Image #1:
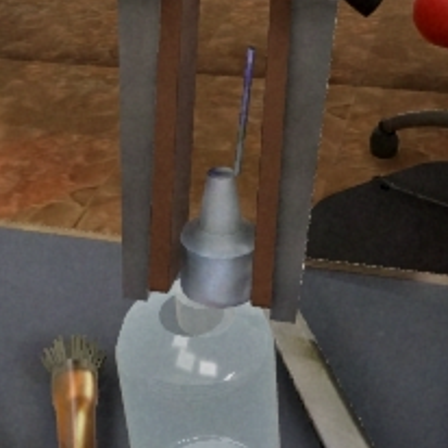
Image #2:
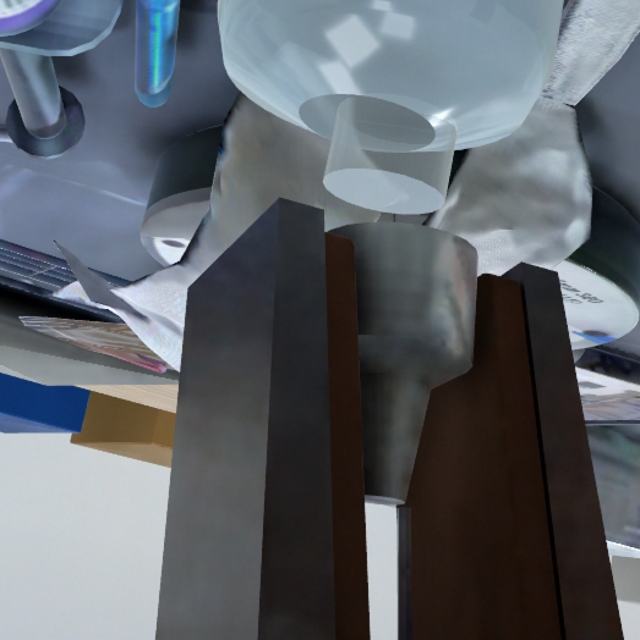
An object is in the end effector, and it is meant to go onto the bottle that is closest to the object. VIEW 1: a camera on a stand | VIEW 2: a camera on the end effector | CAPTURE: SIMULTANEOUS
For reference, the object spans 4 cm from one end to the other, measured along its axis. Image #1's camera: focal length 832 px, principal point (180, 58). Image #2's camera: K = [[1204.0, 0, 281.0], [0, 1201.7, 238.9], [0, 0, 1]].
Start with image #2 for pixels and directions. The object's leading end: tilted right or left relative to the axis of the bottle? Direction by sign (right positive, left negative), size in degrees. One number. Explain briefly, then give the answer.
Leading end at (396, 251)
20 mm back along its center line: (377, 502)
If it were straight, that would be at (353, 501)
The difference has a component of 23.2 px right
At about 13.4 px/mm, that's 23.2 / 13.4 = 1.7 mm
Its tail end leans asin(1.7 / 20) = 5° that way, so its leading end points left
So: -5

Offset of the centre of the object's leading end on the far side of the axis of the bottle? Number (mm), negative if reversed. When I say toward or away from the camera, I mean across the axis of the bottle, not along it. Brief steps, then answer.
Image #2: leading end at (396, 251), bottle at (383, 193)
Image #1: leading end at (220, 282), bottle at (203, 287)
Let g be the gap along the axis, d the offset away from image #2's camera, and s the offset to the right in image #2
s ≈ 1.8 mm
In image #2 it looks 4.5 mm out along the axis: 0.94 g + 0.33 d = 4.5
In image #1 it looks 0.5 mm out along the axis: 0.75 g - 0.63 d + 0.18 s = 0.5
Solving: g = 3.4 mm, d = 3.8 mm
So: 3.8

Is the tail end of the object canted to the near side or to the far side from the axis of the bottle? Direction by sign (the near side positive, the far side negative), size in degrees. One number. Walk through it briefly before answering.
Leading end at (396, 251)
20 mm back along its center line: (377, 502)
If it were straight, that would be at (353, 501)
The difference has a component of 1.5 px to the near side
At about 1.13 px/mm, that's 1.5 / 1.13 = 1.3 mm
Its tail end leans asin(1.3 / 20) = 4° that way, so its leading end points to the far side
So: 4
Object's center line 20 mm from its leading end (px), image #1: (220, 172)
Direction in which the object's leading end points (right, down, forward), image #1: [0.01, 0.94, 0.35]
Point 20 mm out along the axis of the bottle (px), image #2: (338, 446)
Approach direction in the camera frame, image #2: [0.19, -0.94, 0.28]
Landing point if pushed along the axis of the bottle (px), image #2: (403, 212)
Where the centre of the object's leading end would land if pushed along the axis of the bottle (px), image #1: (221, 299)
